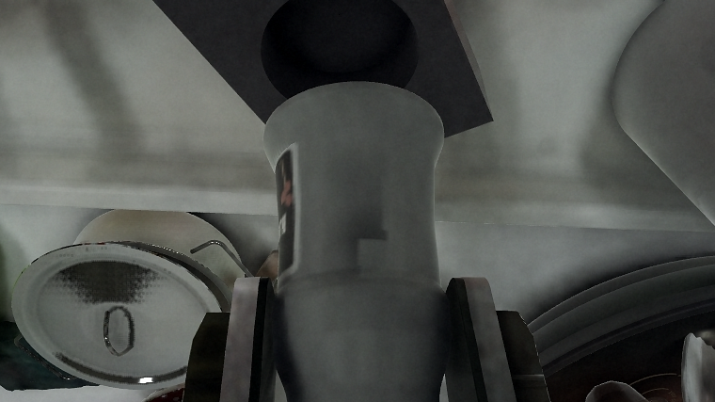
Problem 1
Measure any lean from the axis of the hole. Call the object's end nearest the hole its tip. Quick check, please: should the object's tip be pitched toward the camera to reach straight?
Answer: No
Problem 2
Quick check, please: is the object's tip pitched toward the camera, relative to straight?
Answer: Yes
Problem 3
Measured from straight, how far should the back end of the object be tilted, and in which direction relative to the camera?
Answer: 9.7°, toward the camera
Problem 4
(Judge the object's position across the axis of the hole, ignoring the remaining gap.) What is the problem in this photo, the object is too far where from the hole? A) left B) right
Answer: B
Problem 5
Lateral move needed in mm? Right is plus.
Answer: -2.7 mm
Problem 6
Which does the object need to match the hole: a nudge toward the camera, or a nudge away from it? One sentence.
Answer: It needs a nudge away from the camera.
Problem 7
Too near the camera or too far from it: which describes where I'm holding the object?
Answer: Too near the camera.
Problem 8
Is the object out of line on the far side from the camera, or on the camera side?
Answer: On the camera side, 2.3 mm.
